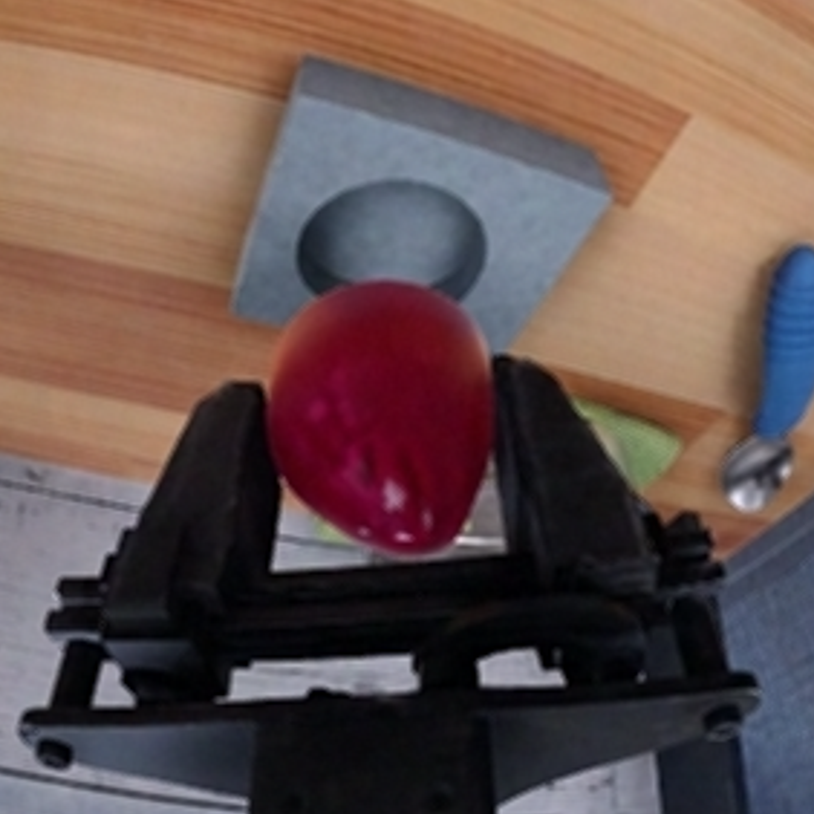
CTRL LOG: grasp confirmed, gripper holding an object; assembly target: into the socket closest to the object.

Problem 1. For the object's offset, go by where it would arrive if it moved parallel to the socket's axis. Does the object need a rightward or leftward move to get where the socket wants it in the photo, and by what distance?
Rightward, 3 mm
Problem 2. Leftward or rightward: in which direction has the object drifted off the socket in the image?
Leftward
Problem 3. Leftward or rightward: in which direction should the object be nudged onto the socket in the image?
Rightward
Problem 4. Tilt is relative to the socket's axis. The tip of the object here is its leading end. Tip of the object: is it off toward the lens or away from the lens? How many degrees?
Away from the lens, 16°
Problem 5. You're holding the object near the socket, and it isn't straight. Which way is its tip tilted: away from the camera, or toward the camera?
away
